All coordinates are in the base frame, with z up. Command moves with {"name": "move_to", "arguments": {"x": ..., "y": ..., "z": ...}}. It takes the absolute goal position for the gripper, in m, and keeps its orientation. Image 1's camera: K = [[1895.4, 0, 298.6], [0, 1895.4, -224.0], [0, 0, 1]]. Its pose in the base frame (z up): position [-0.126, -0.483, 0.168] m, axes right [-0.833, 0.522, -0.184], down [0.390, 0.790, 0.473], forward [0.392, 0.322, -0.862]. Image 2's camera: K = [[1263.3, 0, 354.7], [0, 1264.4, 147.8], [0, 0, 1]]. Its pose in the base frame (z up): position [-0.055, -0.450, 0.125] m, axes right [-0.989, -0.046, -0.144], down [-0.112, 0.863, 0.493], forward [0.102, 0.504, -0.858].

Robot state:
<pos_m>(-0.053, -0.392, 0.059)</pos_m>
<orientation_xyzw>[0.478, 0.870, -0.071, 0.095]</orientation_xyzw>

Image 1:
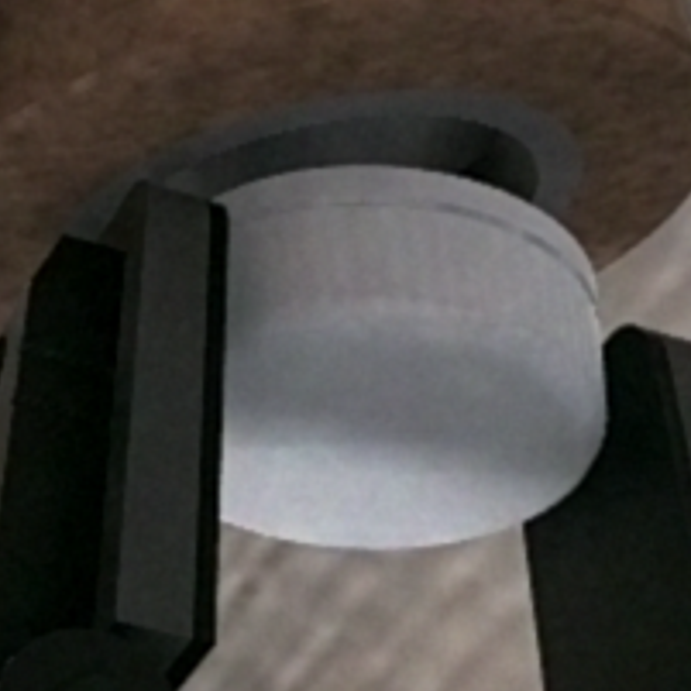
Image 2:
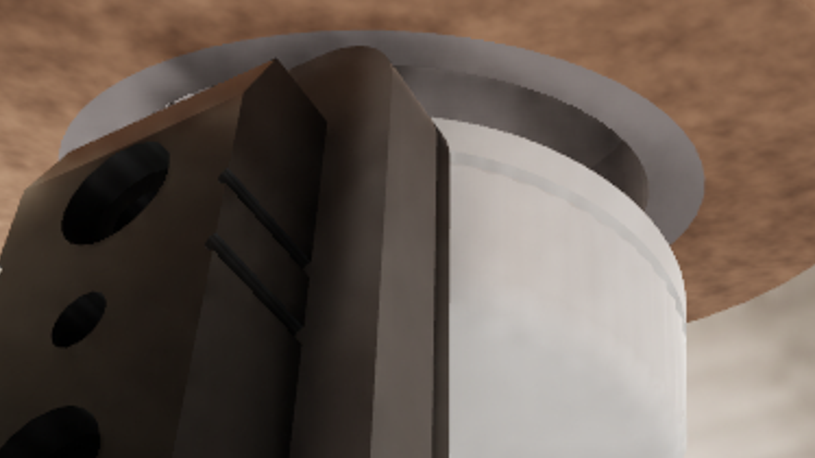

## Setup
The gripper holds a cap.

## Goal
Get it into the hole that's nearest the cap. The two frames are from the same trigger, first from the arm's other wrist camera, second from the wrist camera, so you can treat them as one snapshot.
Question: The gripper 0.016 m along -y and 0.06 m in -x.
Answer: {"name": "move_to", "arguments": {"x": -0.113, "y": -0.408, "z": 0.059}}

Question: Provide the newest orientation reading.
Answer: [0.478, 0.870, -0.071, 0.095]
